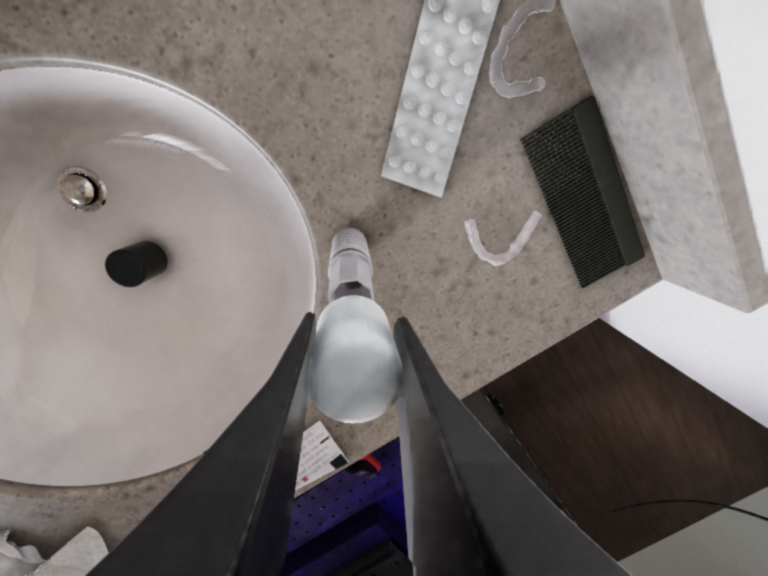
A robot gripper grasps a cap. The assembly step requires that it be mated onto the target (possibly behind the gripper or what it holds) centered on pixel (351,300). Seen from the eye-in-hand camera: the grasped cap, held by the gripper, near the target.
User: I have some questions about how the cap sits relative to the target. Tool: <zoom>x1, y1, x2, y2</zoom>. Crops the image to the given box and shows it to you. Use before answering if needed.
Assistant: <zoom>290, 200, 510, 420</zoom>
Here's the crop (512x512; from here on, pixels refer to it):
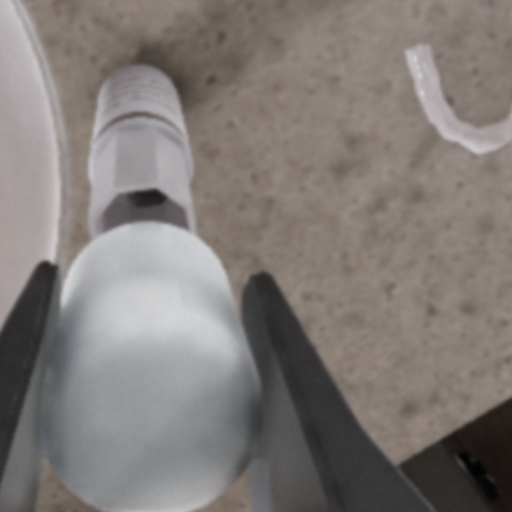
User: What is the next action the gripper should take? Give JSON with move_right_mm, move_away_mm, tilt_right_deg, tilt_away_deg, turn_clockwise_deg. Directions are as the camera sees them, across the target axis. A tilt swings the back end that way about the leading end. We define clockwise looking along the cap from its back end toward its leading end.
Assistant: {"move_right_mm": -0.2, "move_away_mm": 0.9, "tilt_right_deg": 0, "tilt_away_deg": 6, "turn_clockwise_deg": 0}
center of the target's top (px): (143, 233)
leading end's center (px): (146, 296)
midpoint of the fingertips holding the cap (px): (147, 277)
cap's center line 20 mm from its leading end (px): (149, 342)
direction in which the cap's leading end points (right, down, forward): [-0.10, -0.25, 0.96]
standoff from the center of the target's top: 32.2 mm
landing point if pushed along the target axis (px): (144, 230)
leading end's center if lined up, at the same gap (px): (146, 301)
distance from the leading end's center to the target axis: 0.9 mm
